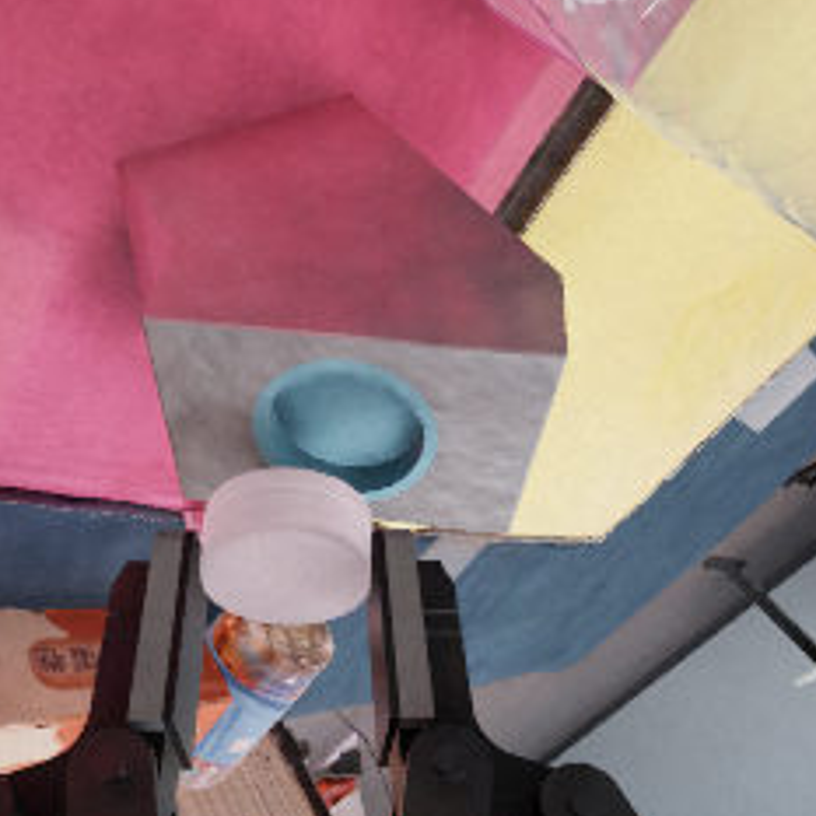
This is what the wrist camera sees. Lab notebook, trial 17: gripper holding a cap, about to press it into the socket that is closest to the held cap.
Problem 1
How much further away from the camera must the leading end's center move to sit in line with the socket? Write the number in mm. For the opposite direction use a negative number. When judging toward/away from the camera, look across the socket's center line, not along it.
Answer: -3

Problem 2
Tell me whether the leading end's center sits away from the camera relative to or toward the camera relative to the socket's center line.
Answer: away

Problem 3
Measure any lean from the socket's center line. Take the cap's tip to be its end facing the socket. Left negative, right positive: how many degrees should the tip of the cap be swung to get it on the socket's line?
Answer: 8°

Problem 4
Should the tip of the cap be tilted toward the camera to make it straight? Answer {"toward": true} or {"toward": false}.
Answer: {"toward": false}

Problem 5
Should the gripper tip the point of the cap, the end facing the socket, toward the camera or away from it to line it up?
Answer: Away from it

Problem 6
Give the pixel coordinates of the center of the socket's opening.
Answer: (343, 437)

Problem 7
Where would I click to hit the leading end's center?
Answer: (288, 521)

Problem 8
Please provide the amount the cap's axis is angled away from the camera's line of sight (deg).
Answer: 54

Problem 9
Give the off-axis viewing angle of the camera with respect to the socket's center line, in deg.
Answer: 43

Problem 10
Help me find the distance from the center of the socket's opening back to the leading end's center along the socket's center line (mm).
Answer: 23

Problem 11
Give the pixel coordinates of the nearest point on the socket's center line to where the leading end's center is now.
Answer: (327, 520)

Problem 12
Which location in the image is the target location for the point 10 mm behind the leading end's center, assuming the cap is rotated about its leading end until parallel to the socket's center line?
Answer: (279, 561)
